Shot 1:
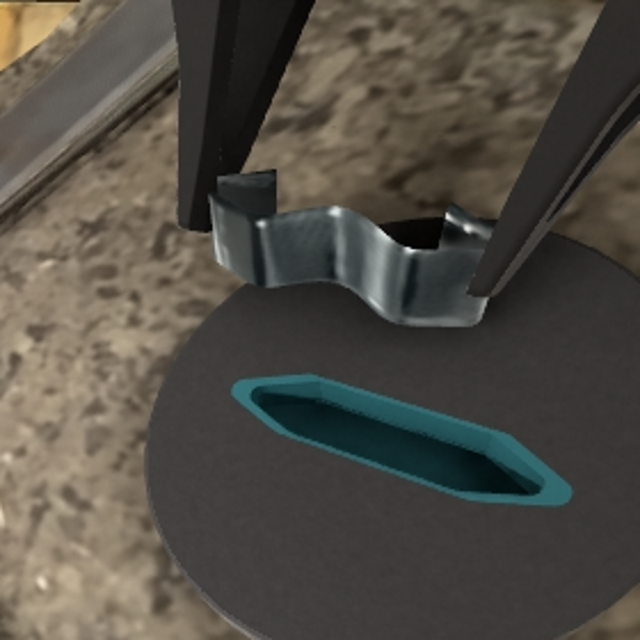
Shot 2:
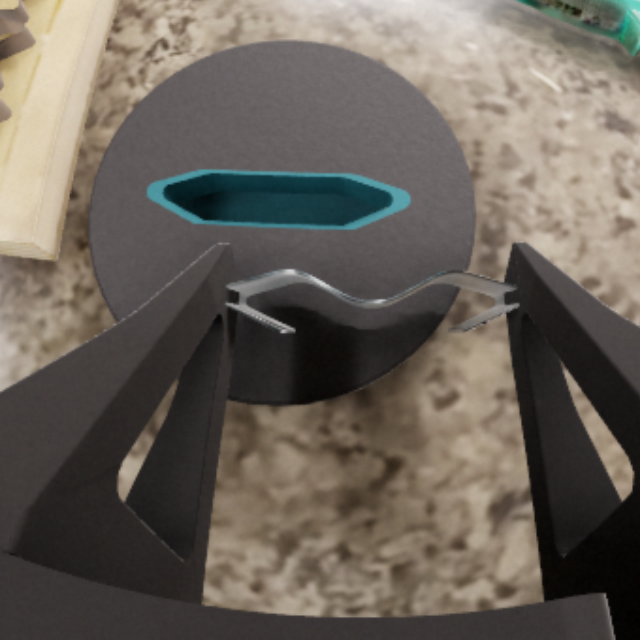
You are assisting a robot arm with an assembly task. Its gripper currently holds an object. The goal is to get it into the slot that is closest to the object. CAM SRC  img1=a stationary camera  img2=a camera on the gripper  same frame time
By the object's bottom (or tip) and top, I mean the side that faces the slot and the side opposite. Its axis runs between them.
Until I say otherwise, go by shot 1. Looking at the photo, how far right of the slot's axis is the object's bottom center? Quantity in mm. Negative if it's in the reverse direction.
-8
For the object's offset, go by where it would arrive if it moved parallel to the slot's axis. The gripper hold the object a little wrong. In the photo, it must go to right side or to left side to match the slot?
Right side
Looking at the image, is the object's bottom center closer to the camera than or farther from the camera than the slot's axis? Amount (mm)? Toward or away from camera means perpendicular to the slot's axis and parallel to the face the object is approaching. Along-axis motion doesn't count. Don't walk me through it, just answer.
37 mm farther
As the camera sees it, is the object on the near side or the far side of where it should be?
the far side
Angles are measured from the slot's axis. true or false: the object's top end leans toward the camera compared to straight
false
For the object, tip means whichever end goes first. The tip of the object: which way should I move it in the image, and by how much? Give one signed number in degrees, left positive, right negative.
-5°
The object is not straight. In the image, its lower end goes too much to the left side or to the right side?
left
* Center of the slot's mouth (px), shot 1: (384, 433)
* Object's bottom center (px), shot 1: (337, 281)
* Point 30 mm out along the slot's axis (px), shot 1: (385, 374)
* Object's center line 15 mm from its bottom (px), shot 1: (341, 236)
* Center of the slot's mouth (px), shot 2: (274, 199)
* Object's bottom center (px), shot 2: (371, 307)
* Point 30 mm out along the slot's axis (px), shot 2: (257, 146)
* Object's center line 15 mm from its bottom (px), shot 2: (371, 304)
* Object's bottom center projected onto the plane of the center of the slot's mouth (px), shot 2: (370, 310)
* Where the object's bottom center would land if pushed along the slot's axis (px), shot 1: (338, 290)
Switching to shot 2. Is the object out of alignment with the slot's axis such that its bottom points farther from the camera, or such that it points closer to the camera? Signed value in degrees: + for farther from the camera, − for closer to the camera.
8
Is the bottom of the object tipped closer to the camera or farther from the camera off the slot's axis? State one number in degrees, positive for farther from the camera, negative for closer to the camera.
8
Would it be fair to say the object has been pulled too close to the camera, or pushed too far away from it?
pulled
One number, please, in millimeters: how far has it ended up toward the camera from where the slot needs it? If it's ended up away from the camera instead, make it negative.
+33 mm
